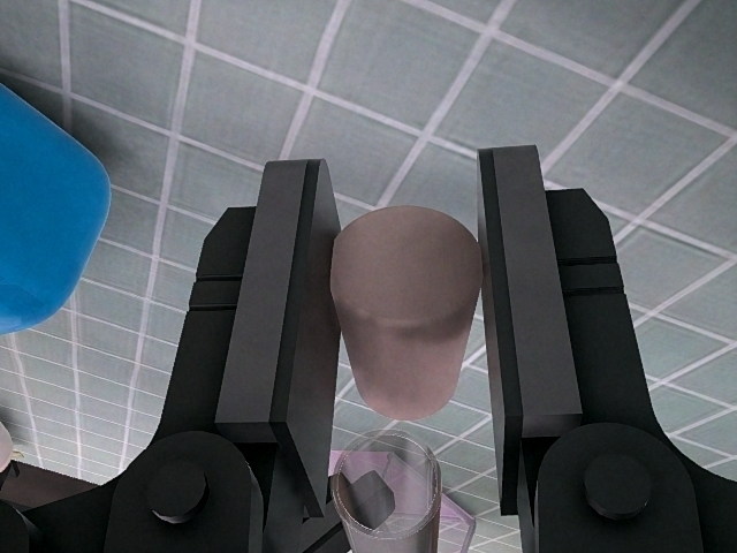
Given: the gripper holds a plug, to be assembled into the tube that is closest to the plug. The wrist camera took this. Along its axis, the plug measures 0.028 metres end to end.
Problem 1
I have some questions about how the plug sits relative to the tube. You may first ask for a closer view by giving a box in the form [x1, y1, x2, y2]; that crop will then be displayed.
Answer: [190, 153, 590, 553]
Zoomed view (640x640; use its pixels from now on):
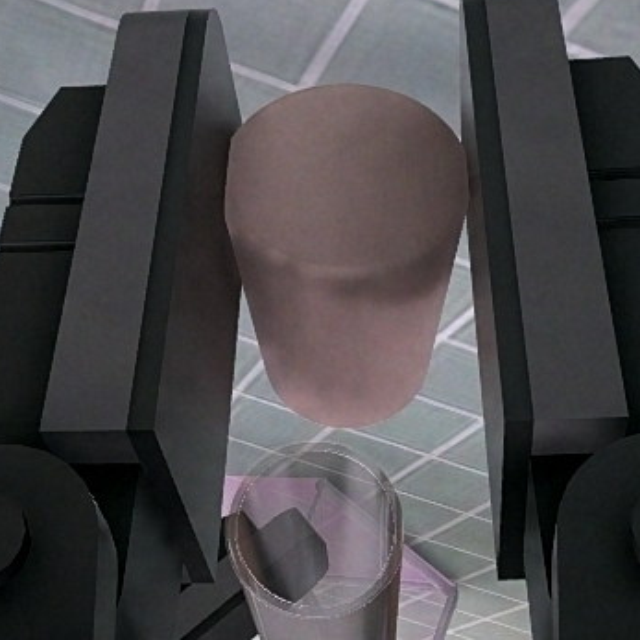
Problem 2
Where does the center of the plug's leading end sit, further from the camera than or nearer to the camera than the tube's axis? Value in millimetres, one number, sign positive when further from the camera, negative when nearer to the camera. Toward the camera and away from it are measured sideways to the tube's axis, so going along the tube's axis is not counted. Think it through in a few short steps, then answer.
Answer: Leading end at (346, 358), tube at (315, 524)
Gap along the axis ≈ 23.7 mm
Pushed straight in, it lands at (350, 446)
Its miss has a component of 74.9 px further from the camera
Scale that way ≈ 8.96 px/mm
Offset = 74.9 / 8.96 = 8.4 mm
=> 8.4
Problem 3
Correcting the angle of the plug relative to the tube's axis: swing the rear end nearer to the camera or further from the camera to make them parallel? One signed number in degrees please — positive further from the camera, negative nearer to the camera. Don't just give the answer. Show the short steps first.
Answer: If it were straight, the plug would be seen about 24° from end-on
It's seen about 31° from end-on
Its rear end leans 31 - 24 = 7° further from the camera, so its leading end points nearer to the camera
=> -7
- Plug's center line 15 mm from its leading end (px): (345, 265)
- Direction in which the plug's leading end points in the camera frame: [0.05, 0.63, 0.78]
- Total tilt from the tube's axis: 7 degrees
